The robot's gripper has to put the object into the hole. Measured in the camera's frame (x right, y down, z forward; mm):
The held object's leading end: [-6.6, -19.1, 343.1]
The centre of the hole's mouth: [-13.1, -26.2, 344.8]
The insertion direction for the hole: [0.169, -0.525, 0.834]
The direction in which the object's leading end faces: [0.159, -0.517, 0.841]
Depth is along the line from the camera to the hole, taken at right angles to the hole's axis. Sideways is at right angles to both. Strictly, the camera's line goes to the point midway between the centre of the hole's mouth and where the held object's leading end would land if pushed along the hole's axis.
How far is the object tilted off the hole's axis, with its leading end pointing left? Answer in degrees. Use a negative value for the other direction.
0

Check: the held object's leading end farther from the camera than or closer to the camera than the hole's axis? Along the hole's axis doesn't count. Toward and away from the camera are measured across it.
Farther

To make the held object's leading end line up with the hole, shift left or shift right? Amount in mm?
Left, 9 mm

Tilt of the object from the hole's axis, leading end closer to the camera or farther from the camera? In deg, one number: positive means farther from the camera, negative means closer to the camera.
1
